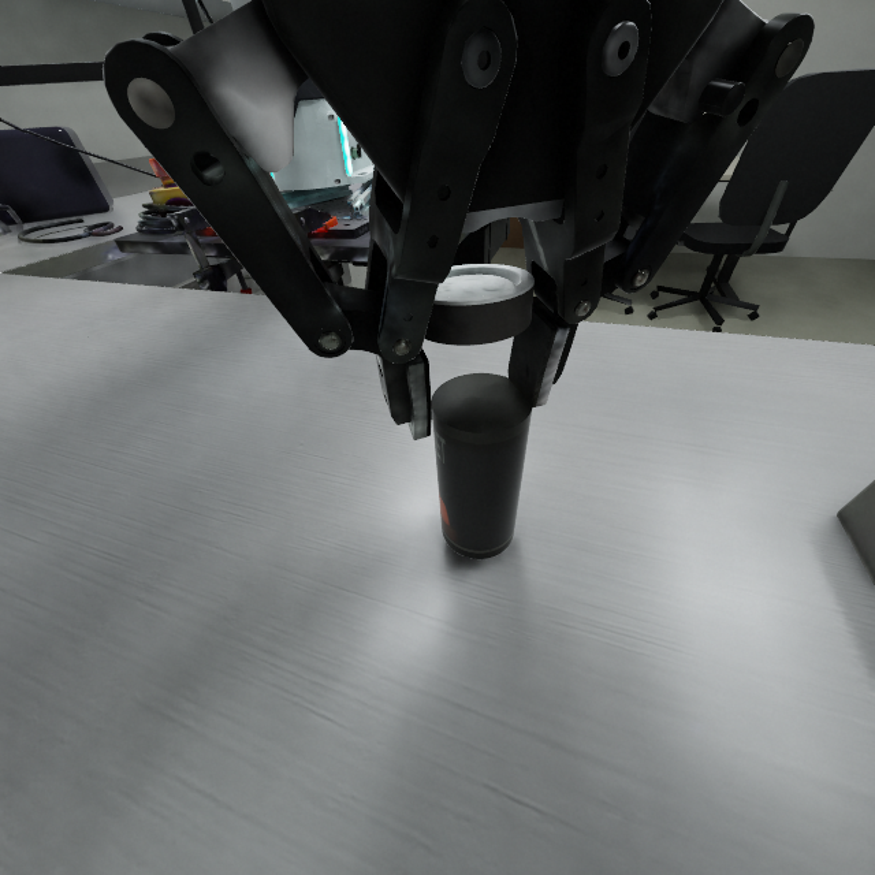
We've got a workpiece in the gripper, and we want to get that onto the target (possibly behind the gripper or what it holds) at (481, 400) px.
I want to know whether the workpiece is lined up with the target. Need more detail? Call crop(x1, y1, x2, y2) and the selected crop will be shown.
crop(390, 220, 650, 480)
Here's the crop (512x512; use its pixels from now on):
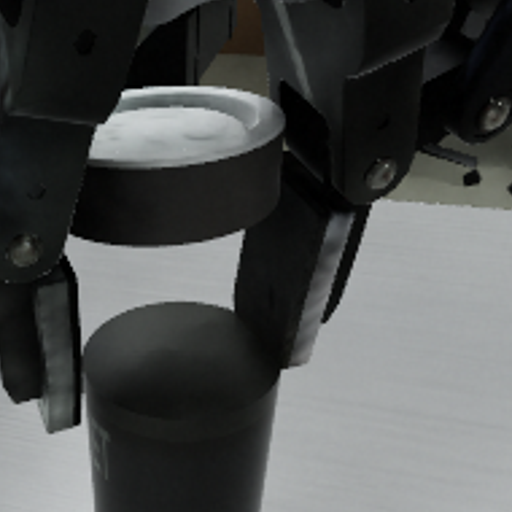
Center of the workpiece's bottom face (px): [159, 196]
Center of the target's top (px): [180, 354]
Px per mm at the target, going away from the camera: 2.9
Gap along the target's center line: 33 mm
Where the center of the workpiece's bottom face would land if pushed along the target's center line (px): [158, 350]
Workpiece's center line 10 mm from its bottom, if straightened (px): [160, 138]
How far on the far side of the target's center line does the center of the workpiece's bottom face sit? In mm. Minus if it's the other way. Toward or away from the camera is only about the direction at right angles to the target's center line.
+1
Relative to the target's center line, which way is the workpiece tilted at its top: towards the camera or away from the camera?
Away
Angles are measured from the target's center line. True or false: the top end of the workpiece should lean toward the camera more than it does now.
True
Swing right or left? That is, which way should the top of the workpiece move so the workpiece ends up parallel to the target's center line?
Right
